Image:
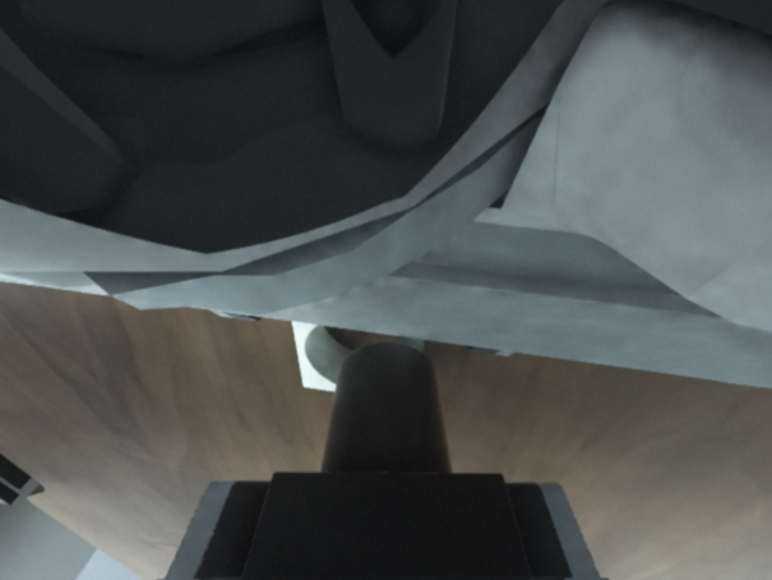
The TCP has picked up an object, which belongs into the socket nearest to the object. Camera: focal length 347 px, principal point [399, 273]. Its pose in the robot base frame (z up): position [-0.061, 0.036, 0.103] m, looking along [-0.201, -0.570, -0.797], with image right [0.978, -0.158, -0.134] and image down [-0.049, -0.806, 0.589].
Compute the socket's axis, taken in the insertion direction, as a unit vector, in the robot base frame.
[0.00, 0.00, -1.00]
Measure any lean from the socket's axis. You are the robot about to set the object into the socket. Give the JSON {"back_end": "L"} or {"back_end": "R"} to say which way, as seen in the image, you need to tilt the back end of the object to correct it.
{"back_end": "L"}
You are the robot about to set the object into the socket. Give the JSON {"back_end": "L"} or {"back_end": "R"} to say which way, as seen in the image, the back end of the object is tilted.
{"back_end": "R"}
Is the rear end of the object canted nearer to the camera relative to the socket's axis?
yes
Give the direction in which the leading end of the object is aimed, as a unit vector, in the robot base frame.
[-0.17, -0.09, -0.98]
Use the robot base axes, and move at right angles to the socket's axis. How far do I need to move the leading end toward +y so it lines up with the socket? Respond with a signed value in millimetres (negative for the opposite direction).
3.8
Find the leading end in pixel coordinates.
[387, 379]
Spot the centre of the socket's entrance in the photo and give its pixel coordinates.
[357, 358]
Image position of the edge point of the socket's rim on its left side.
[304, 345]
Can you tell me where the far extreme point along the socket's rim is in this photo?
[351, 389]
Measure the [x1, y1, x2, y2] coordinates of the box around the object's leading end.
[337, 341, 437, 412]
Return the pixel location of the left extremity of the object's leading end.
[338, 372]
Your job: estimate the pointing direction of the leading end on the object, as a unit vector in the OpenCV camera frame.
[-0.02, -0.49, 0.87]
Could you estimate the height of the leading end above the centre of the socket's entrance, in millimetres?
6.3
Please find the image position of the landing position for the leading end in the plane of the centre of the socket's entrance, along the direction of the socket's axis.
[390, 365]
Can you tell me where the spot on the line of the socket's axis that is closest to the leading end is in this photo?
[353, 372]
